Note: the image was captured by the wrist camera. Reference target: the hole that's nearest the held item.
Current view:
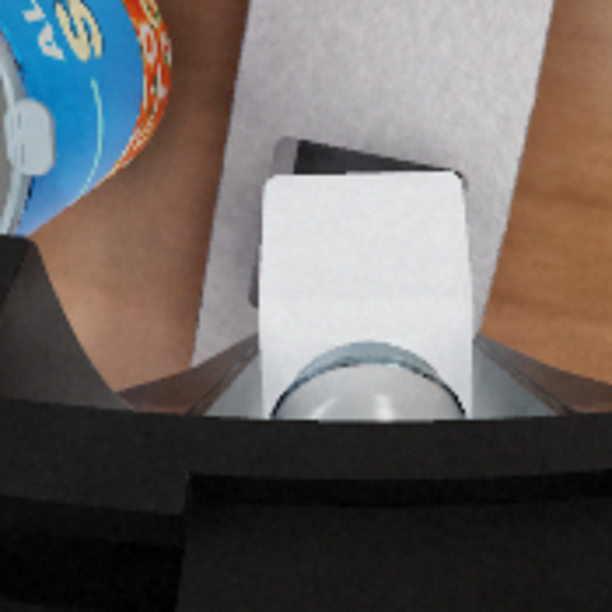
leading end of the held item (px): (364, 260)
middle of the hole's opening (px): (355, 244)
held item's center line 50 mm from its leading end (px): (367, 385)
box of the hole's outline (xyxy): [246, 133, 471, 347]
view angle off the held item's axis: 23 deg
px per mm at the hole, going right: 5.0
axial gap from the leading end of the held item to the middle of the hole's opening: 4 mm
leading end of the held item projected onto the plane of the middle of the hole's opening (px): (366, 254)
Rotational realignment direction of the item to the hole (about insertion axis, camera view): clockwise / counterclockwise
clockwise
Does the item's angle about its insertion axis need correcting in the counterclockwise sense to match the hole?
No.
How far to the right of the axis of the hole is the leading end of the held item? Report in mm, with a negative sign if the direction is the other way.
+3
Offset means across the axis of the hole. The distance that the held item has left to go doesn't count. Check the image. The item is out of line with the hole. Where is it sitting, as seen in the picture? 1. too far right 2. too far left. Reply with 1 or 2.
1
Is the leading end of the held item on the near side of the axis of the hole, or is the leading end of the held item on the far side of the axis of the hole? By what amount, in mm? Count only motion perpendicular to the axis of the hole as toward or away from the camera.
far side, 1 mm
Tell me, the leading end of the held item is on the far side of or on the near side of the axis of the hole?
far side
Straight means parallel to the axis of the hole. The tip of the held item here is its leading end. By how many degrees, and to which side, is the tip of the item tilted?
7° to the left
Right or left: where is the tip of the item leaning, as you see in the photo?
left
